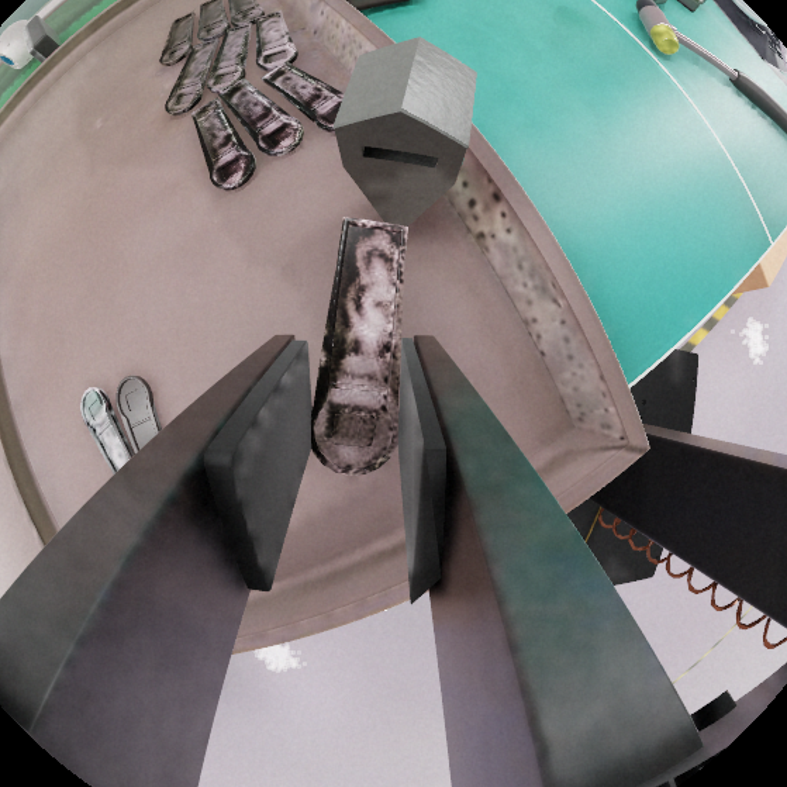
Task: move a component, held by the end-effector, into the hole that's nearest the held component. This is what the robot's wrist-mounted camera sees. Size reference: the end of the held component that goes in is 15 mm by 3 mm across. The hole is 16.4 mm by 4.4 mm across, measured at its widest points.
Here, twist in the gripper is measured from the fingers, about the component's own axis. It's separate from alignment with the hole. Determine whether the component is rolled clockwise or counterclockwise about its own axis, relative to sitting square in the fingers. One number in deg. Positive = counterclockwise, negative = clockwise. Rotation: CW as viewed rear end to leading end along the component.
-10
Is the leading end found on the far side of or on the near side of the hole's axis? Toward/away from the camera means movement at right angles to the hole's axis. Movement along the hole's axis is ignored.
Far side
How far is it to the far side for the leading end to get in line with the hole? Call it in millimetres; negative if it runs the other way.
-8.4
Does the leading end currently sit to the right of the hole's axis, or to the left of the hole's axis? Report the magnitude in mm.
Left, 1.9 mm
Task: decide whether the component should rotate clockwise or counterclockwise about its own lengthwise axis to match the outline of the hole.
Counterclockwise
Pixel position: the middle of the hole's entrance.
[399, 156]
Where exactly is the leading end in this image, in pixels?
[375, 223]
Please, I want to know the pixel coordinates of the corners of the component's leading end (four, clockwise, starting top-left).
[343, 215], [408, 226], [405, 230], [342, 220]
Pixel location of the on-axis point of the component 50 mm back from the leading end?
[352, 448]
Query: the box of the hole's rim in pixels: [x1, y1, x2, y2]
[360, 145, 438, 168]
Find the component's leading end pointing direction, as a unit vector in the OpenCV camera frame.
[0.10, -1.00, -0.01]
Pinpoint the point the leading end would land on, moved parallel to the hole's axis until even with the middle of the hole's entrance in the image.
[386, 173]
